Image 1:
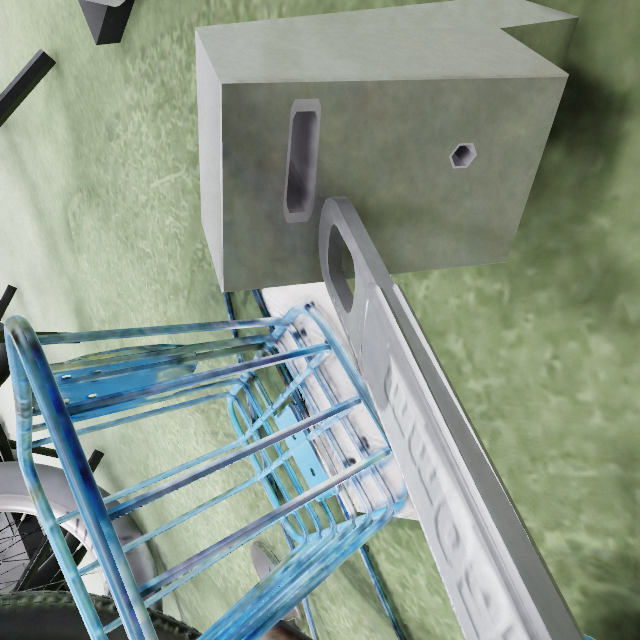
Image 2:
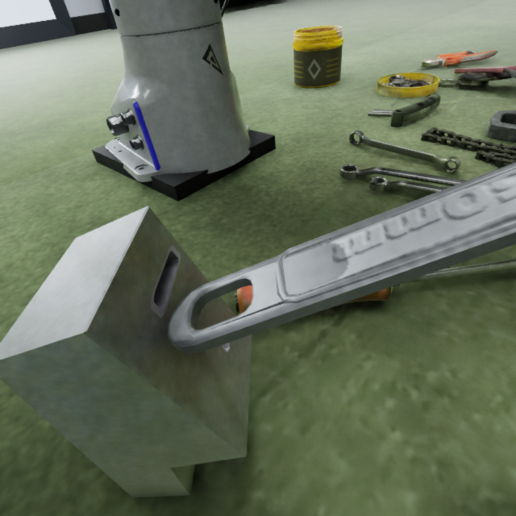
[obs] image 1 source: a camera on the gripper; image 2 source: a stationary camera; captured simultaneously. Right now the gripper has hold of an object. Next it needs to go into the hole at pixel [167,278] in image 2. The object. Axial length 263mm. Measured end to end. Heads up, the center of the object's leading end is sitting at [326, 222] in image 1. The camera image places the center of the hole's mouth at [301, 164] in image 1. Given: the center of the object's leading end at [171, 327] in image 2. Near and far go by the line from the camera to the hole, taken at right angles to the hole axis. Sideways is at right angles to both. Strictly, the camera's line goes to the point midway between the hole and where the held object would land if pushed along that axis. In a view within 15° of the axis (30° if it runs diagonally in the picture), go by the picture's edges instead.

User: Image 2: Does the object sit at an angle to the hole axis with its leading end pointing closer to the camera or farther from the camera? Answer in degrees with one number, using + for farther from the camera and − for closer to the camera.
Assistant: 1
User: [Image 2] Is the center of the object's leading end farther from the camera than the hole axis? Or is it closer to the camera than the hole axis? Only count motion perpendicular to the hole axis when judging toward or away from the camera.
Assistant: closer
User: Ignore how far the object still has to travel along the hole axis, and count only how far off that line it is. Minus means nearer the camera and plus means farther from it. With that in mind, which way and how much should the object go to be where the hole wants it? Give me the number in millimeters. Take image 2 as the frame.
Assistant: +7 mm
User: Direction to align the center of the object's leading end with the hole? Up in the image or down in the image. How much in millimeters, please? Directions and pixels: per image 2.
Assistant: 16 mm up
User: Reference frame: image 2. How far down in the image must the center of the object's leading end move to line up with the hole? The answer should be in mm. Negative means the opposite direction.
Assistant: -16
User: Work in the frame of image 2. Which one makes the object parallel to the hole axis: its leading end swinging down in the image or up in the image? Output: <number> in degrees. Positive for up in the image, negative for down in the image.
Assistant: 3
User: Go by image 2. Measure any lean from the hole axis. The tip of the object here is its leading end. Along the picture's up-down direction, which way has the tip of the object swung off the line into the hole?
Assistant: Downward
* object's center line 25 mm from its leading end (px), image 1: [354, 281]
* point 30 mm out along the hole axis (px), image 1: [341, 235]
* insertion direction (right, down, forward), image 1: [-0.28, -0.64, 0.72]
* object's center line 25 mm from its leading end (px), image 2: [238, 302]
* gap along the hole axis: 1 mm
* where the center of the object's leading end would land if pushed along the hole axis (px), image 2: [169, 327]
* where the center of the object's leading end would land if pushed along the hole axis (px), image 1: [325, 221]
